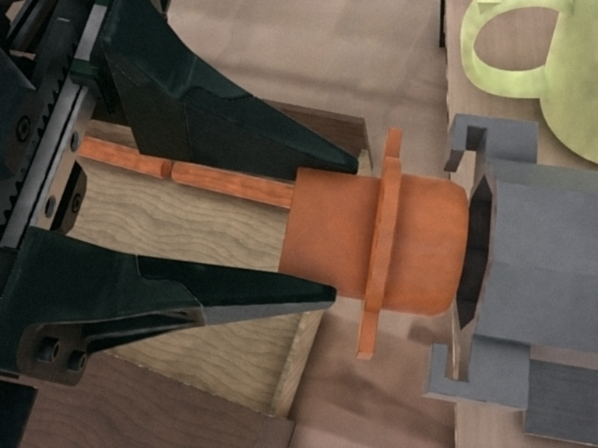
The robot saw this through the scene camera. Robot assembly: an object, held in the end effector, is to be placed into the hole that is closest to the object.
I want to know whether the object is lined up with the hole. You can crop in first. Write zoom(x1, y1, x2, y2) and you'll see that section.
zoom(230, 70, 560, 400)
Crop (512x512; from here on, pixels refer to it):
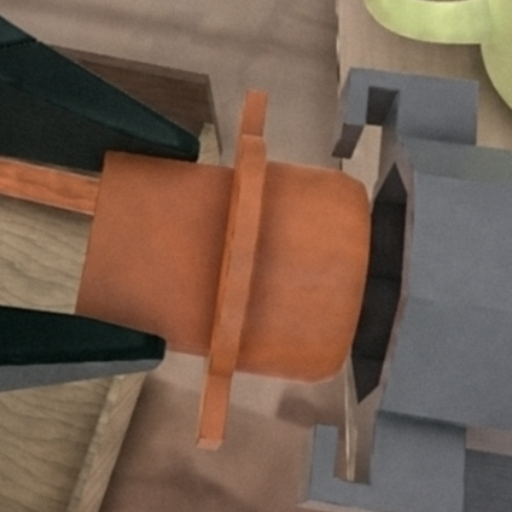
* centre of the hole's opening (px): (376, 283)
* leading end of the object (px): (344, 280)
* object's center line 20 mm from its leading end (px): (232, 263)
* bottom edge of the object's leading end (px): (329, 382)
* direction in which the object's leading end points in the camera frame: [0.98, 0.15, -0.09]
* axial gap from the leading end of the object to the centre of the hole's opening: 5.2 mm
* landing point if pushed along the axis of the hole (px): (374, 284)
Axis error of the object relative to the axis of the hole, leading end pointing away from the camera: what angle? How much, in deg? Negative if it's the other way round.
2
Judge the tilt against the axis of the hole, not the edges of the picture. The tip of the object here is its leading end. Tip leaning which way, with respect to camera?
Away from the camera.
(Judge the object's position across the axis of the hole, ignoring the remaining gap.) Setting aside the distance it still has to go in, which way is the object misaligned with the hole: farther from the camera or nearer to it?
Farther
